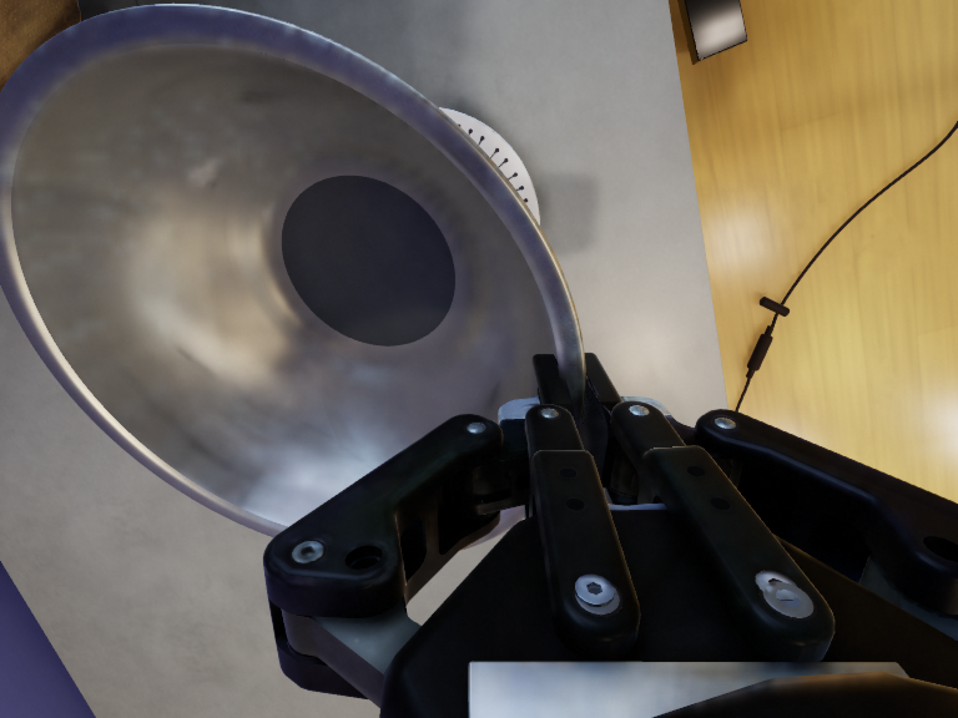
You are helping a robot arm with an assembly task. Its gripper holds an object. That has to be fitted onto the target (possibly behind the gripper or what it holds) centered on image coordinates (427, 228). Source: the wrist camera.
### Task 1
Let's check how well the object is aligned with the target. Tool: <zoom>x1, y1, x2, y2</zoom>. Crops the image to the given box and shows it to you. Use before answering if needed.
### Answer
<zoom>130, 0, 680, 550</zoom>
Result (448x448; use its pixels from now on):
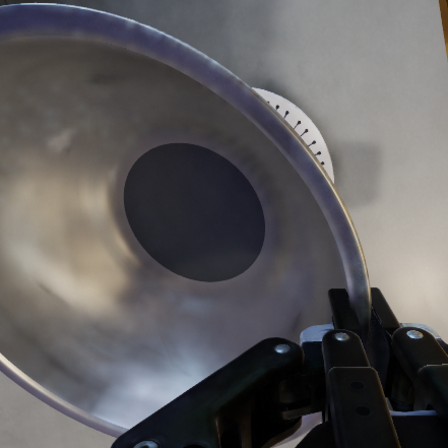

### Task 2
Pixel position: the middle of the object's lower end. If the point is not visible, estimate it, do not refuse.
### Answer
(193, 218)

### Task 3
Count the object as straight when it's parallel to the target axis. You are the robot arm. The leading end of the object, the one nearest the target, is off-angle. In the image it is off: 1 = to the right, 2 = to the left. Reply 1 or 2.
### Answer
1

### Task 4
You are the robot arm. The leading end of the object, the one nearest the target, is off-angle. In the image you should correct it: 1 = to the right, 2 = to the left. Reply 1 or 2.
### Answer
2

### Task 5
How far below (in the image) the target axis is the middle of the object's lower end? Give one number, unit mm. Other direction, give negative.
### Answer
15.7

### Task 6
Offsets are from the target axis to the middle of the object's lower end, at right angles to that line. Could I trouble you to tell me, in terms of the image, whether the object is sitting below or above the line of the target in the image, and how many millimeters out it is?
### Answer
Below, 15.7 mm

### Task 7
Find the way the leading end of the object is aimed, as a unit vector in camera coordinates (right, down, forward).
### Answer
[0.22, -0.57, 0.79]

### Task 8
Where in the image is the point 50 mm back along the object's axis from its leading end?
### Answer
(150, 267)

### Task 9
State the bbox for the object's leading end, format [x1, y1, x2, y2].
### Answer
[113, 129, 276, 289]

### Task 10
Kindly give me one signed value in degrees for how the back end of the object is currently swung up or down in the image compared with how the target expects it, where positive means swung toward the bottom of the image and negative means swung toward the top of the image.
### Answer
+18.0°

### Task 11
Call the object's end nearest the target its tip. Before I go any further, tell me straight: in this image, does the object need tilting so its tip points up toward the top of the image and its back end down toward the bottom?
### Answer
No

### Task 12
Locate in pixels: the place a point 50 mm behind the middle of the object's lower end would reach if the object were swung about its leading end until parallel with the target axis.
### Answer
(162, 233)

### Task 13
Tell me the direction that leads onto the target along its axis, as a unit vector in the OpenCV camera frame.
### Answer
[0.06, -0.29, 0.95]

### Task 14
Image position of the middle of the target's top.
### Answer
(242, 186)

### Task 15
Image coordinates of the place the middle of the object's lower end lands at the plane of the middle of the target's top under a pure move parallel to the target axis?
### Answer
(203, 213)

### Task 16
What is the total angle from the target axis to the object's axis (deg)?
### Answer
20.4°
